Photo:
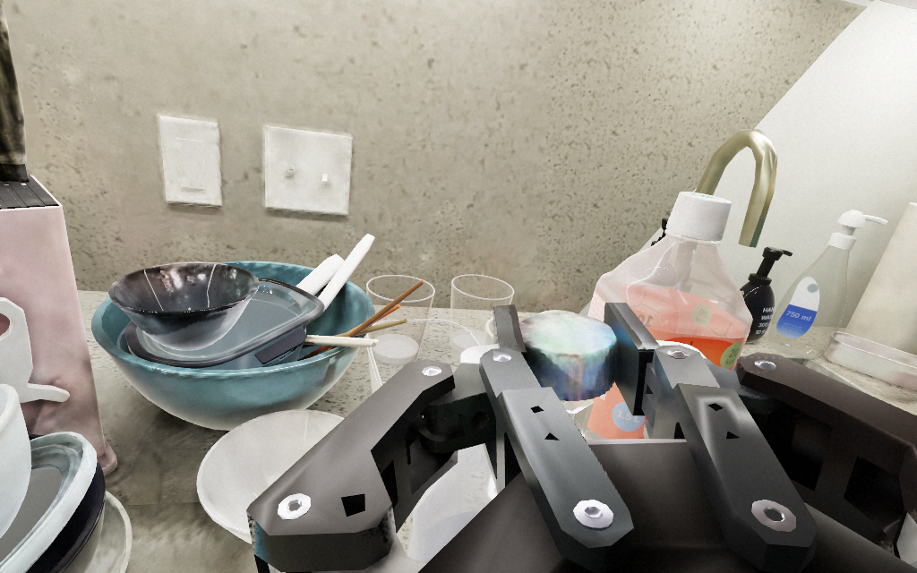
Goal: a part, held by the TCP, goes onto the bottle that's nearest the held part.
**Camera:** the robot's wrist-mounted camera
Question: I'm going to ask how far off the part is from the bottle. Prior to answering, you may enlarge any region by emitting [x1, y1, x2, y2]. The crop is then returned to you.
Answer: [470, 310, 630, 470]
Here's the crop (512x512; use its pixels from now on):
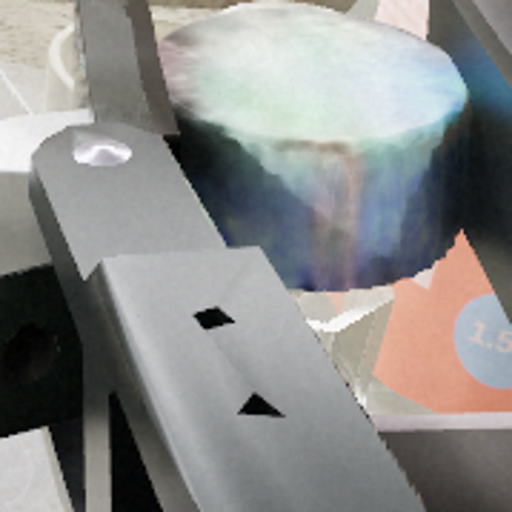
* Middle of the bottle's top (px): (263, 248)
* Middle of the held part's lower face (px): (295, 204)
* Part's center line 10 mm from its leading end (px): (300, 120)
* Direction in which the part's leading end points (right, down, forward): [0.02, 0.94, 0.35]
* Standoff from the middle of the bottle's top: 5.3 mm
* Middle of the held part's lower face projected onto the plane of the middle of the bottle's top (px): (284, 246)
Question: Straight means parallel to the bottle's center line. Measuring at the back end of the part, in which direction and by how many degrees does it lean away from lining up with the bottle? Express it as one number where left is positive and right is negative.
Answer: +10°
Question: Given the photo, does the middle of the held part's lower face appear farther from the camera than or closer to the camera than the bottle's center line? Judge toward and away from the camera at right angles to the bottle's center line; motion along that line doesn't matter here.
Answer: Farther
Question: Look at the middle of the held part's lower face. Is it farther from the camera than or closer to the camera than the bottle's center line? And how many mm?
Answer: 1.8 mm farther
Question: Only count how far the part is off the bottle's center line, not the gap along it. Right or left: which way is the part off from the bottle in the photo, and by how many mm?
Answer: Right, 2.0 mm
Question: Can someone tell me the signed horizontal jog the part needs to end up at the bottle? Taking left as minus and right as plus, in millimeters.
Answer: -2.0 mm
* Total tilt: 10°
